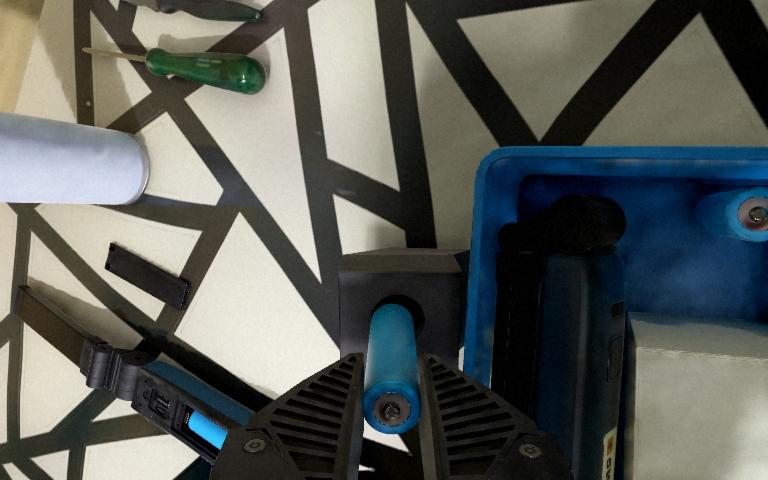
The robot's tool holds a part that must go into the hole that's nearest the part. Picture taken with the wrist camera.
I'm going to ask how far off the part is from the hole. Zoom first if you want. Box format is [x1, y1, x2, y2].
[320, 290, 460, 430]
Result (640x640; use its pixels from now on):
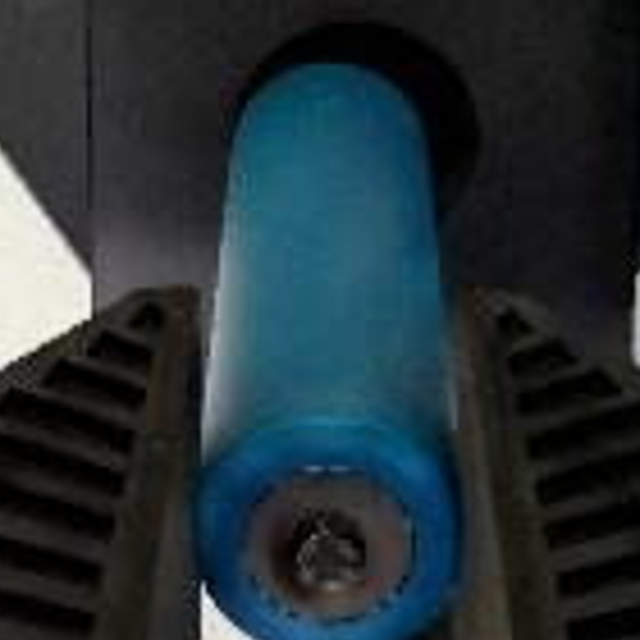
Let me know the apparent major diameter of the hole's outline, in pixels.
250
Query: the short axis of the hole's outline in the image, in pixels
233
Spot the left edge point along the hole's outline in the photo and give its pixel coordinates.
(229,147)
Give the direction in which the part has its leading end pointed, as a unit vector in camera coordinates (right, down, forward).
[0.02, -0.24, 0.97]
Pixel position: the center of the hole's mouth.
(354,140)
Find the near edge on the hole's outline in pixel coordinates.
(348,22)
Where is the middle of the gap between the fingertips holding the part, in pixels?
(328,475)
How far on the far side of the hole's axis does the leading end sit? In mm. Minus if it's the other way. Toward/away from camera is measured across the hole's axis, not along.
+0.4
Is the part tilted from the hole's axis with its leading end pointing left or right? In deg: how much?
1.0° right
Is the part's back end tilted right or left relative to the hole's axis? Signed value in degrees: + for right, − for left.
-1.0
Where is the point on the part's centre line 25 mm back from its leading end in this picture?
(329,268)
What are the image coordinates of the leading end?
(329,151)
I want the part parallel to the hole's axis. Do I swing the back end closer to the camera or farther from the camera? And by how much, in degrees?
0.2° closer
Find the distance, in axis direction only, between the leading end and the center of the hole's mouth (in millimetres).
1.3
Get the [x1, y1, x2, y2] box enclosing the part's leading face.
[232, 60, 426, 240]
